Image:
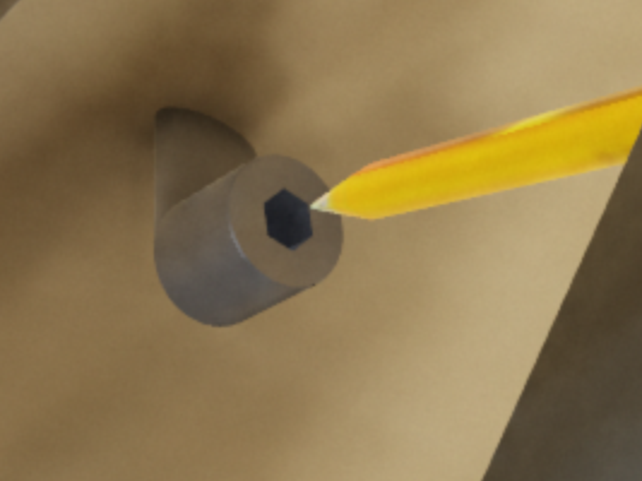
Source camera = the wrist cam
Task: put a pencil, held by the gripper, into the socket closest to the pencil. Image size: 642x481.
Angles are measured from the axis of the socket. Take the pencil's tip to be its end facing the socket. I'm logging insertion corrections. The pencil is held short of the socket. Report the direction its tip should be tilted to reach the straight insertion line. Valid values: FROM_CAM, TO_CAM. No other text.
TO_CAM
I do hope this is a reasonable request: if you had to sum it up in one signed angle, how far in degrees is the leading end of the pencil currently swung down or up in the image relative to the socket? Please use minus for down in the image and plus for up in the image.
+6.5°
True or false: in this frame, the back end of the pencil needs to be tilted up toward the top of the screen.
True
